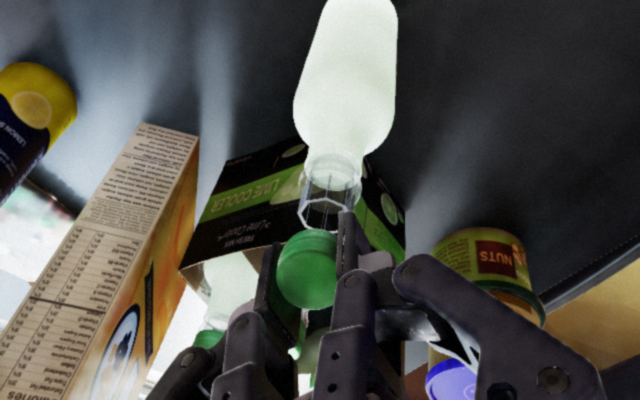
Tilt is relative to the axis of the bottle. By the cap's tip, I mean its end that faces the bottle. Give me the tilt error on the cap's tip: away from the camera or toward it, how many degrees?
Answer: Away from the camera, 26.7°

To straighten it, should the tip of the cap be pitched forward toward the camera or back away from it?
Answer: The tip should be pitched forward toward the camera.

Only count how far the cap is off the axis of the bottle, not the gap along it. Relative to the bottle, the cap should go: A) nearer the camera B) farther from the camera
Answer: A
